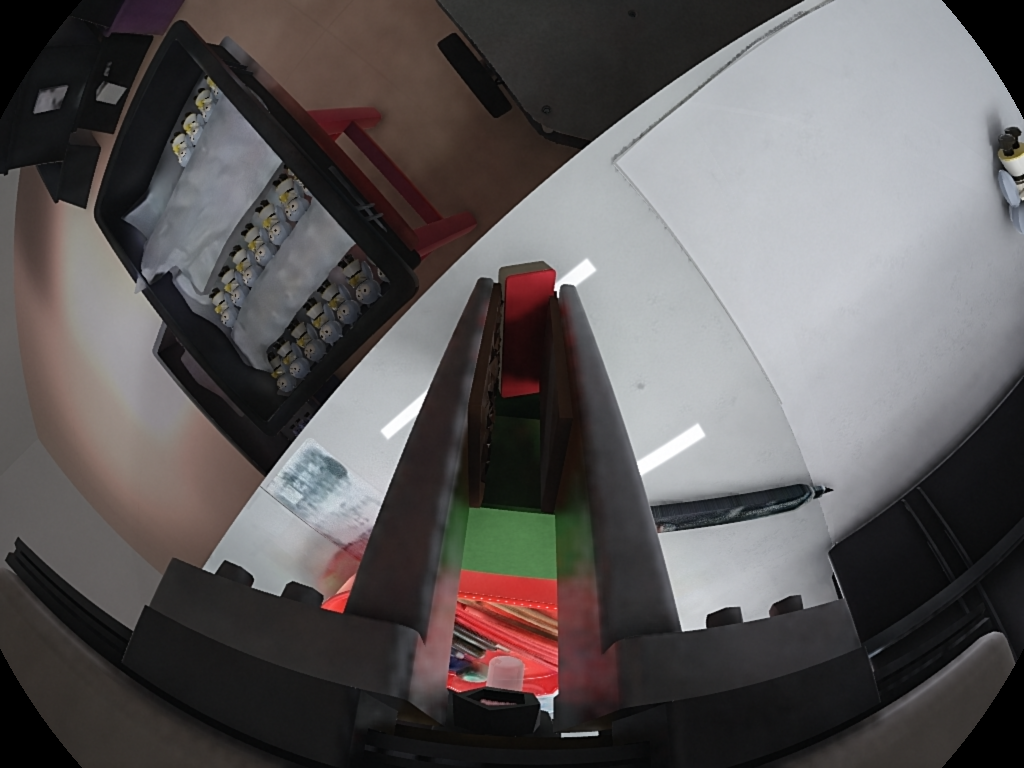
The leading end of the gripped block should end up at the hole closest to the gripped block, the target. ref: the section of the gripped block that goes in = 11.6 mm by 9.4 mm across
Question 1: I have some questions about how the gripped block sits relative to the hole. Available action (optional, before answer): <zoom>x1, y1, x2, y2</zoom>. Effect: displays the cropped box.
<zoom>370, 180, 640, 450</zoom>
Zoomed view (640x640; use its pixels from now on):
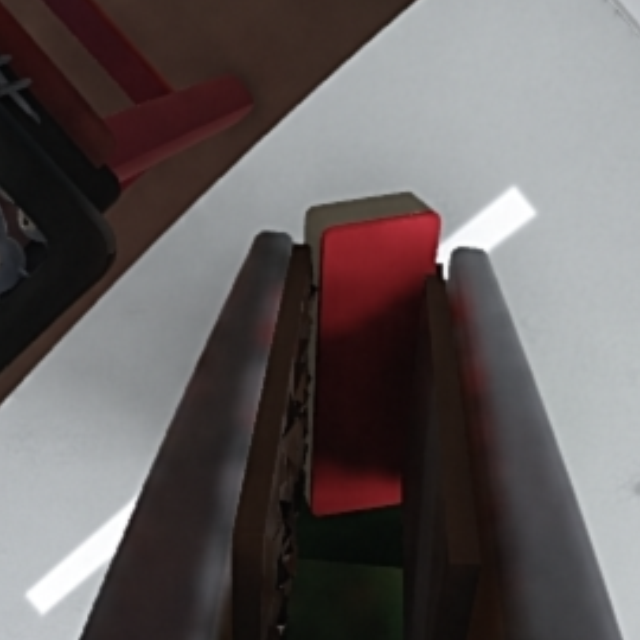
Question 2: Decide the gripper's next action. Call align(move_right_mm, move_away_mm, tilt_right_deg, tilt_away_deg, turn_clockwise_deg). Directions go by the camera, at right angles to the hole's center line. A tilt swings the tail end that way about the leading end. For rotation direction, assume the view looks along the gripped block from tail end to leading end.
align(0.1, -0.2, 0, 0, 19)
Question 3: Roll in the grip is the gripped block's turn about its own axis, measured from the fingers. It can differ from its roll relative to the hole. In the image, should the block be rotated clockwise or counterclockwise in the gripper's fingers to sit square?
clockwise
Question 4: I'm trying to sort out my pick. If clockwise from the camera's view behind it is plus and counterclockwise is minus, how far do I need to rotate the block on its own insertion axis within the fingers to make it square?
15°
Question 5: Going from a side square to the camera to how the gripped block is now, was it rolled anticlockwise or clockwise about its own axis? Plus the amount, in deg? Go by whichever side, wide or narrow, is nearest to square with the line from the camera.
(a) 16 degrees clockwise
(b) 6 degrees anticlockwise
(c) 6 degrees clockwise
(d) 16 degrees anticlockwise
d
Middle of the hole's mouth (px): (348, 529)
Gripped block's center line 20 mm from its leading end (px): (359, 331)
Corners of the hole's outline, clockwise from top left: (289, 493), (416, 505), (413, 569), (272, 555)
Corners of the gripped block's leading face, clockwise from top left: (294, 474), (384, 468), (406, 509), (310, 517)
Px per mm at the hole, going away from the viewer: 4.7
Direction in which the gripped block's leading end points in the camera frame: [-0.05, 0.85, 0.52]
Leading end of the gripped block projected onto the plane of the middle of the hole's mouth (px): (347, 528)
